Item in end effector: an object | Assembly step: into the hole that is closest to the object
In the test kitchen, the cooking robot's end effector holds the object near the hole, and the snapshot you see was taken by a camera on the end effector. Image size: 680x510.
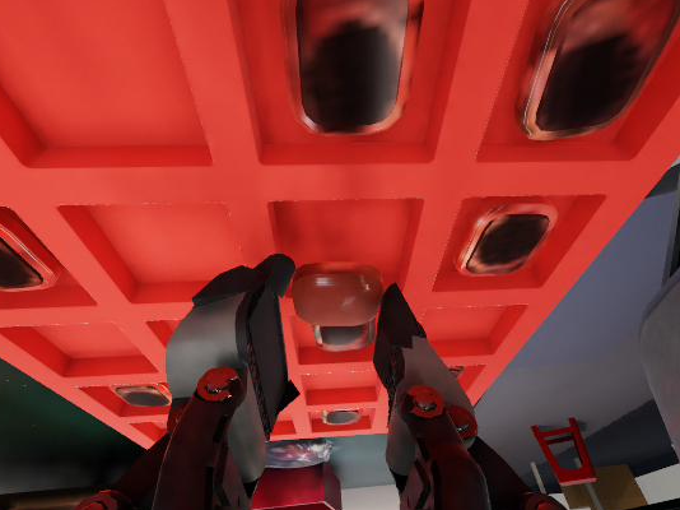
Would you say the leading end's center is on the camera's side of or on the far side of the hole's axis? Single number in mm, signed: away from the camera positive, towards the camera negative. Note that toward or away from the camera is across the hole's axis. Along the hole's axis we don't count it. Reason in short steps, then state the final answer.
Leading end at (336, 286), hole at (345, 255)
Gap along the axis ≈ 7.6 mm
Pushed straight in, it lands at (335, 271)
Its miss has a component of 14.9 px away from the camera
Scale that way ≈ 1.72 px/mm
Offset = 14.9 / 1.72 = 8.7 mm
Answer: +8.7
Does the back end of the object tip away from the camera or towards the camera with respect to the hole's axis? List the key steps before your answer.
If it were straight, the object would be seen about 52° from end-on
It's seen about 60° from end-on
Its back end leans 60 - 52 = 8° away from the camera, so its leading end points towards the camera
Answer: away
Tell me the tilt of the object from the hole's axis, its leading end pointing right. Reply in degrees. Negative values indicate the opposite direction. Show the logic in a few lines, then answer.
Leading end at (336, 286)
10 mm back along its center line: (336, 309)
If it were straight, that would be at (338, 307)
The difference has a component of 2.3 px left
At about 2.7 px/mm, that's 2.3 / 2.7 = 0.9 mm
Its back end leans asin(0.9 / 10) = 5° that way, so its leading end points right
Answer: +5
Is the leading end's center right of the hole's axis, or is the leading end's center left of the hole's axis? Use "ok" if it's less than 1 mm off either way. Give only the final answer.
left
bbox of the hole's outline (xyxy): [266, 195, 427, 300]
